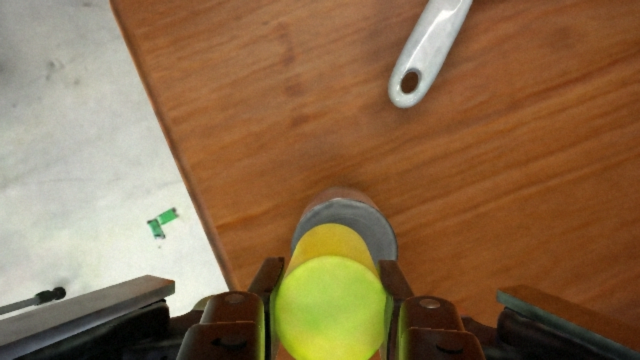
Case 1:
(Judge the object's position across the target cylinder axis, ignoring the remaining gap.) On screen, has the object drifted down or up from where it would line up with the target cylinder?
Down
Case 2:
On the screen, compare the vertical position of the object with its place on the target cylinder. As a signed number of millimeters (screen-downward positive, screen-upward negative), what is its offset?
+2.1 mm
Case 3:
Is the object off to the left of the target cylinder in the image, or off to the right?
It's off to the left.
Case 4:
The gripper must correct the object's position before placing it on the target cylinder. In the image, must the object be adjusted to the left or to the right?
To the right
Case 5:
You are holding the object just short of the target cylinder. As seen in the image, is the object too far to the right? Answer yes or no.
No
